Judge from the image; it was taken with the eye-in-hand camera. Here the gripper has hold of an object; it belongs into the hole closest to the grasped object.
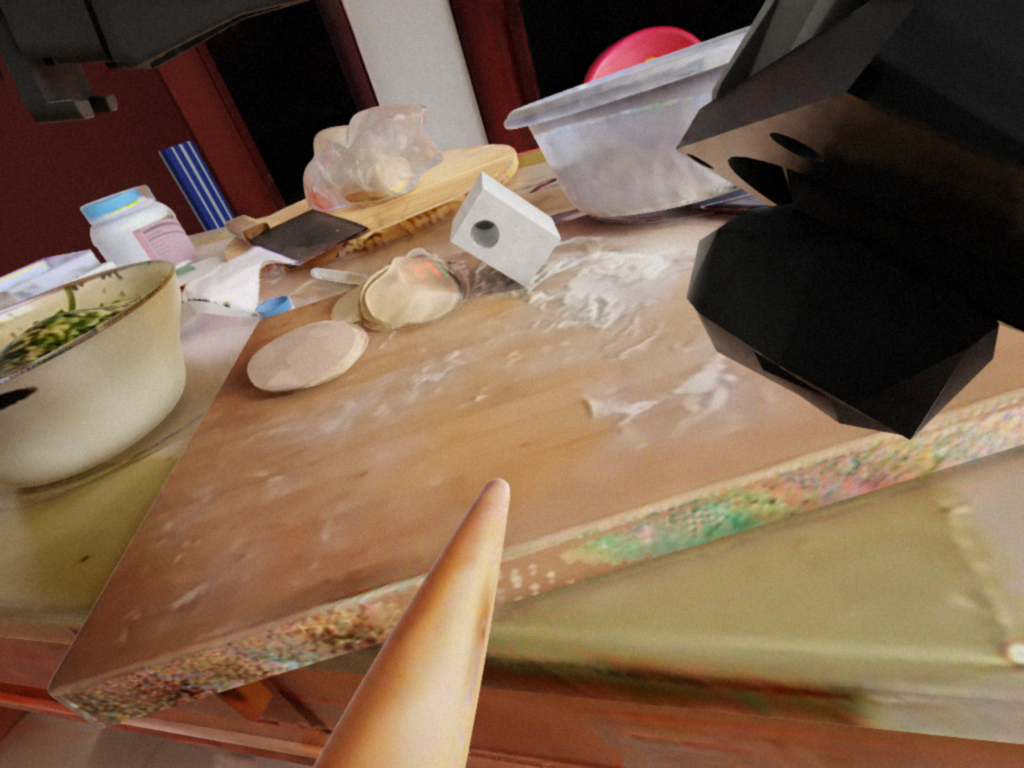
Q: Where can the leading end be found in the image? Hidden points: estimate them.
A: (500, 482)
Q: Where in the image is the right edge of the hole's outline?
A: (499, 234)
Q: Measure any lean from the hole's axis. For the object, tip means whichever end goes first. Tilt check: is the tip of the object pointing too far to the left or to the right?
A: right
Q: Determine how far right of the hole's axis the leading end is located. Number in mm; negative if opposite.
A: 0
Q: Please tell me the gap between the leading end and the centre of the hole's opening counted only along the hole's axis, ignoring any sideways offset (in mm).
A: 213 mm
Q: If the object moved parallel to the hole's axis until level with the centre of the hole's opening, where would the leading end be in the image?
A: (485, 235)
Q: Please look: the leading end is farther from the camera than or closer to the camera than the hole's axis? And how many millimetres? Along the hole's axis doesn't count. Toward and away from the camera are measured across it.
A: 0 mm
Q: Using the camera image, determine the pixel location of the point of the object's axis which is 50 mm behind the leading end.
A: (430, 667)
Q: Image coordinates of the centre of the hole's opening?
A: (485, 234)
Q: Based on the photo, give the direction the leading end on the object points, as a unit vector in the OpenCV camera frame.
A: [0.24, -0.52, 0.82]
